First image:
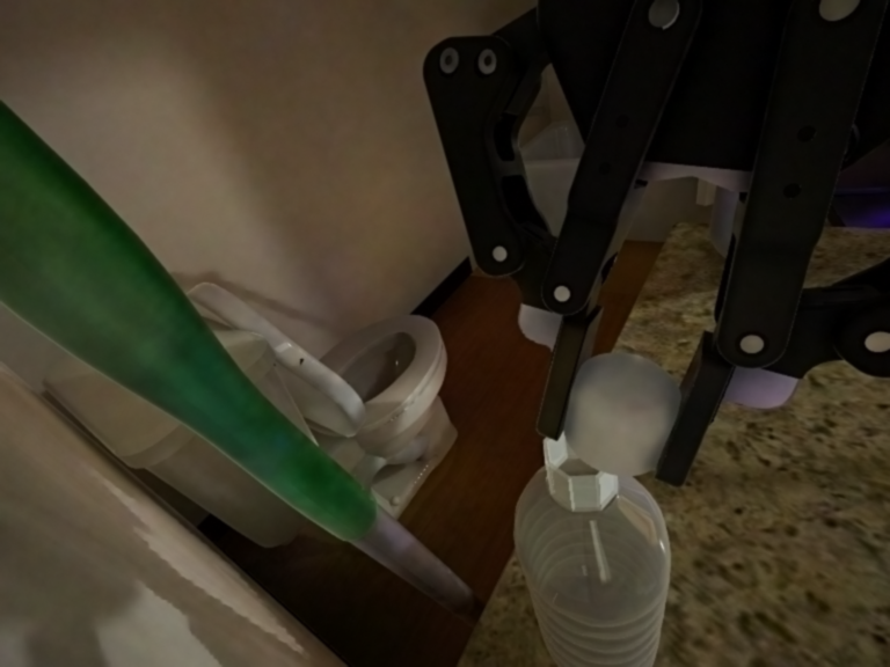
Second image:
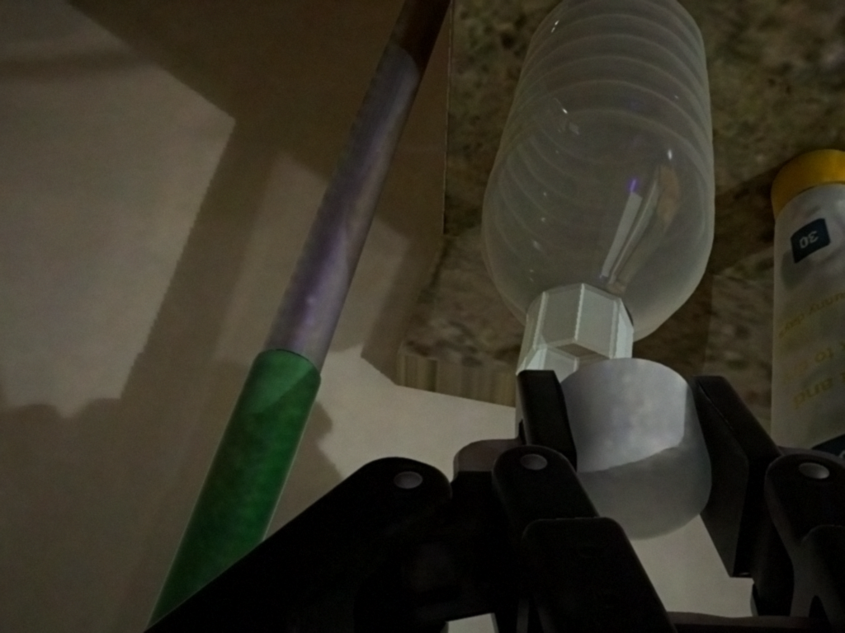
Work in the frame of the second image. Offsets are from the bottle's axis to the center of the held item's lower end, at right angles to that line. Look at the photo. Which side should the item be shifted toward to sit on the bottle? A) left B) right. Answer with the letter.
A

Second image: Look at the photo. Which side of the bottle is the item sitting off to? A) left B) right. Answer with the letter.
B

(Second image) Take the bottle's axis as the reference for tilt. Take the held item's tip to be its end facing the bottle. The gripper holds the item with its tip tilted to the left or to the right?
The tip is tilted to the left.

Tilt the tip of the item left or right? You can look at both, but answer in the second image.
Right

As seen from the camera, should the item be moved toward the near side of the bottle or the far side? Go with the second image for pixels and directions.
far

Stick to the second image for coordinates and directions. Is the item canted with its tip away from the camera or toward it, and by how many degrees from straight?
Tip away from the camera, 2°

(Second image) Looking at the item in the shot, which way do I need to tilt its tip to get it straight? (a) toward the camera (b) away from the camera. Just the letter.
a
